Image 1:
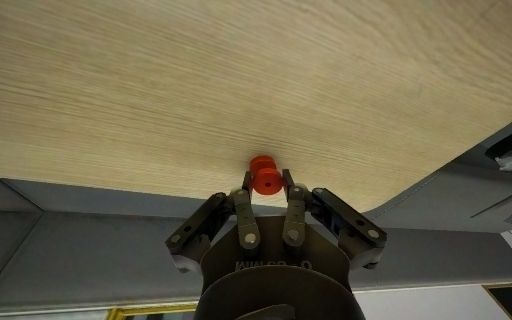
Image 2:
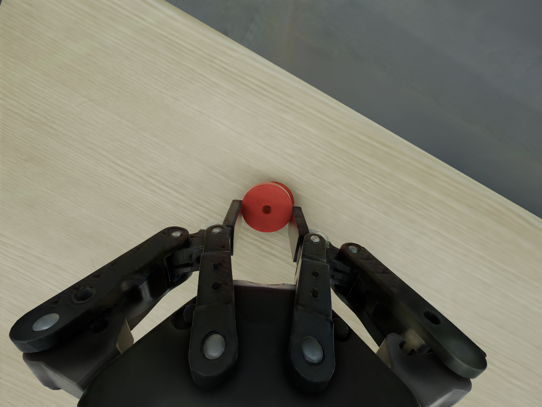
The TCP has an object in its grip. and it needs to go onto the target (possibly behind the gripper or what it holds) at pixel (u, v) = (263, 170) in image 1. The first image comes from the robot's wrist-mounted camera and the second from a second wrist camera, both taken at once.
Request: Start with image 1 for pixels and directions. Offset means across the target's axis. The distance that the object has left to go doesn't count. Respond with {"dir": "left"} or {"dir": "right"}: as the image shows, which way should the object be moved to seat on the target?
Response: {"dir": "left"}
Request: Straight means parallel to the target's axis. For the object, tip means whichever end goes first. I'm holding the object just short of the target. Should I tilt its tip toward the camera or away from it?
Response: Toward the camera.
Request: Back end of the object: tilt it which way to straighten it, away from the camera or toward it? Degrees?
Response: Away from the camera, 11°
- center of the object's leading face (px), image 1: (267, 179)
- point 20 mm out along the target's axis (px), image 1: (264, 182)
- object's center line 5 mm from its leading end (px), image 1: (267, 182)
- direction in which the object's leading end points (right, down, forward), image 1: [0.00, -0.54, 0.84]
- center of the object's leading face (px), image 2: (267, 205)
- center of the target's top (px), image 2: (272, 203)
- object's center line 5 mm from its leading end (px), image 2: (267, 207)
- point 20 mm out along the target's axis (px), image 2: (271, 206)
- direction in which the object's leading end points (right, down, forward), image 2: [0.00, -0.31, 0.95]
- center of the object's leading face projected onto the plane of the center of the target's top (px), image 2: (268, 202)
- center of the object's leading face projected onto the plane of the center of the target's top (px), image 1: (265, 170)
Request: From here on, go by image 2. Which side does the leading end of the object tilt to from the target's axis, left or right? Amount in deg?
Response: left, 2°
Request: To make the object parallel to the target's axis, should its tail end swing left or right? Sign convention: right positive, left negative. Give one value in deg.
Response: -2
